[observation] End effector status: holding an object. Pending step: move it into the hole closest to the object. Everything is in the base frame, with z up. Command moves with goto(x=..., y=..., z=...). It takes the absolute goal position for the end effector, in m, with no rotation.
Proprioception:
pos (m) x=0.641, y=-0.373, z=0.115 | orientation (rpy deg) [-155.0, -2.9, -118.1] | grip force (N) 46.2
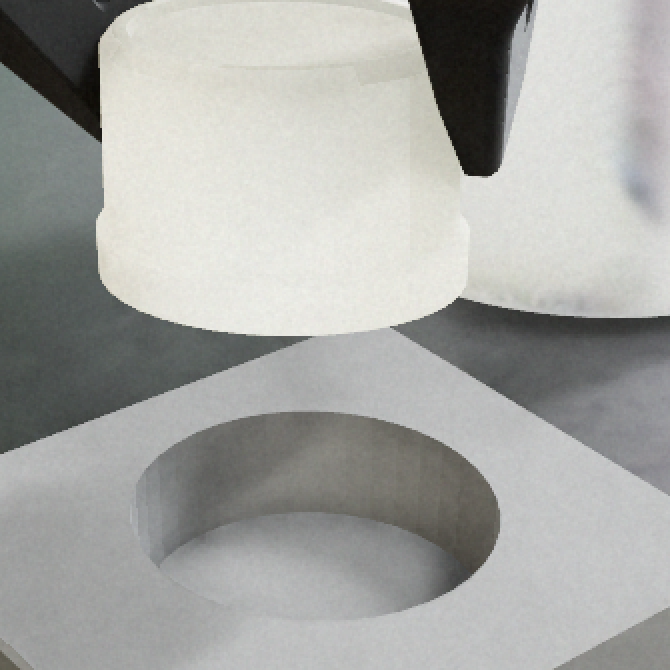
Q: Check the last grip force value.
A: 46.2 N
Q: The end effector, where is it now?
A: x=0.641, y=-0.373, z=0.115
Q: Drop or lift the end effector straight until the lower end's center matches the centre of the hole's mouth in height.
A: goto(x=0.641, y=-0.373, z=0.086)
